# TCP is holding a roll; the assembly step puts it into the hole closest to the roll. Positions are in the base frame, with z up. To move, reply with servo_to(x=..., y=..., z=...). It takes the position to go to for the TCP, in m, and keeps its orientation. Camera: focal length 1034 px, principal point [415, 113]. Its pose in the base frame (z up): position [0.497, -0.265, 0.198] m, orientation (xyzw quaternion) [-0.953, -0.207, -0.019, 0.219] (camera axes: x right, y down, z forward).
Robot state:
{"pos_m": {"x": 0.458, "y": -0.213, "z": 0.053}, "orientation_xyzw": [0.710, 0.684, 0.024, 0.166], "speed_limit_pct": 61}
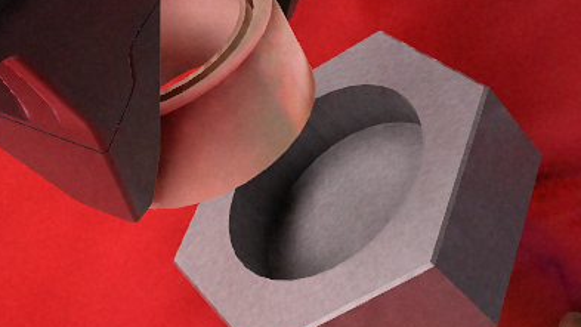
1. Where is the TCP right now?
{"x": 0.458, "y": -0.213, "z": 0.053}

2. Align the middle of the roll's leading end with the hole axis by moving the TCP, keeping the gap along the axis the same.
servo_to(x=0.465, y=-0.211, z=0.059)

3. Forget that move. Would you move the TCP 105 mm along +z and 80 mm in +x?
servo_to(x=0.538, y=-0.213, z=0.158)
